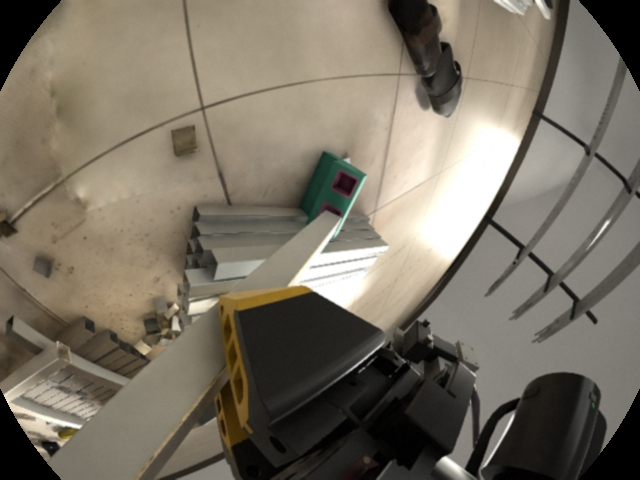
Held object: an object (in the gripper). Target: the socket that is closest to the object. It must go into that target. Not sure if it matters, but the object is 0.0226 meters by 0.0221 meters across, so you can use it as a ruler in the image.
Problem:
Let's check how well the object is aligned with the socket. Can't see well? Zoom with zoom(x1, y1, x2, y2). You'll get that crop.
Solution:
zoom(280, 180, 380, 280)
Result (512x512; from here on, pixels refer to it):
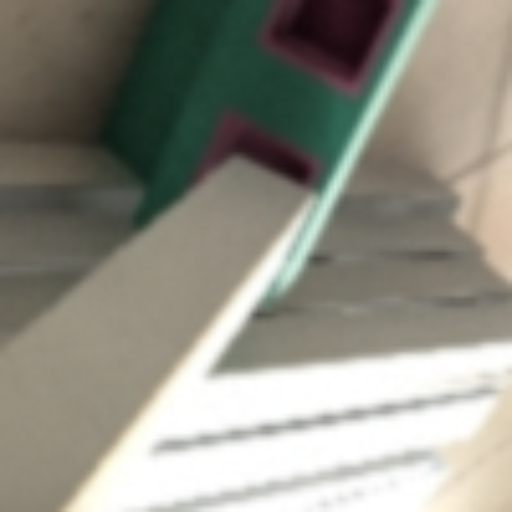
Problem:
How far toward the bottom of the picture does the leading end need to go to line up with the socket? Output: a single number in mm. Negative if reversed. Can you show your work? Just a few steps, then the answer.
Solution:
Leading end at (257, 212), socket at (252, 183)
Gap along the axis ≈ 10.8 mm
Pushed straight in, it lands at (271, 201)
Its miss has a component of 16.3 px toward the bottom of the picture
Scale that way ≈ 3.8 px/mm
Offset = 16.3 / 3.8 = 4.3 mm
Final answer: -4.3
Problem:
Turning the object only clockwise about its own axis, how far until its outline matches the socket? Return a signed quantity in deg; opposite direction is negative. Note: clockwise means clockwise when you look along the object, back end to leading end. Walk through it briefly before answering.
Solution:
Across its leading end, its midline runs from (216, 191) to (298, 232)
Matched to the socket, that would run from (217, 190) to (298, 233)
So it's rolled about 2° anticlockwise
Final answer: +2
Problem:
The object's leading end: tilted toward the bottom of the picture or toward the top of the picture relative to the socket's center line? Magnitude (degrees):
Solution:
2 degrees down
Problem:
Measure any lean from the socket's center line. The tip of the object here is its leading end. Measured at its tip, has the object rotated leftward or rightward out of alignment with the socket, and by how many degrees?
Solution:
Leftward, 7°
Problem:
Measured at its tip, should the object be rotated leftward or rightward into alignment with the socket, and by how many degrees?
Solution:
Rightward, 7°
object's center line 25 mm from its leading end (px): (234, 237)
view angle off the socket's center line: 24 degrees
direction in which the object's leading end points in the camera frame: [0.25, -0.31, 0.92]
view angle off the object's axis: 18 degrees
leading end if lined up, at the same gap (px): (238, 193)
